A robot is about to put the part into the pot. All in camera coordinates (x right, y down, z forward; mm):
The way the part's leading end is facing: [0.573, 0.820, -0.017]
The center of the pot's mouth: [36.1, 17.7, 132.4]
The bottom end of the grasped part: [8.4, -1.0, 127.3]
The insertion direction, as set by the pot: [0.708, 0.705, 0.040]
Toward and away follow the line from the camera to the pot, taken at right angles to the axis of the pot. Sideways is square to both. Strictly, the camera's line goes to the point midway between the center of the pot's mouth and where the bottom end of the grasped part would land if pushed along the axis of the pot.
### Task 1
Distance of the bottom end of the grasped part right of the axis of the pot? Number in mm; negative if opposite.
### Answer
-6.0
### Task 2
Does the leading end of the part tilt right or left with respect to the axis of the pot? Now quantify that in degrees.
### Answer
10° left
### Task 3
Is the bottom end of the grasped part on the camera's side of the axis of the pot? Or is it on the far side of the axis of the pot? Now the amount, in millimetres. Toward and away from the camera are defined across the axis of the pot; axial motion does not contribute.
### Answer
4.2 mm to the camera's side
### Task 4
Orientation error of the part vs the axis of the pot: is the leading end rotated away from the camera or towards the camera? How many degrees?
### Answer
4° towards
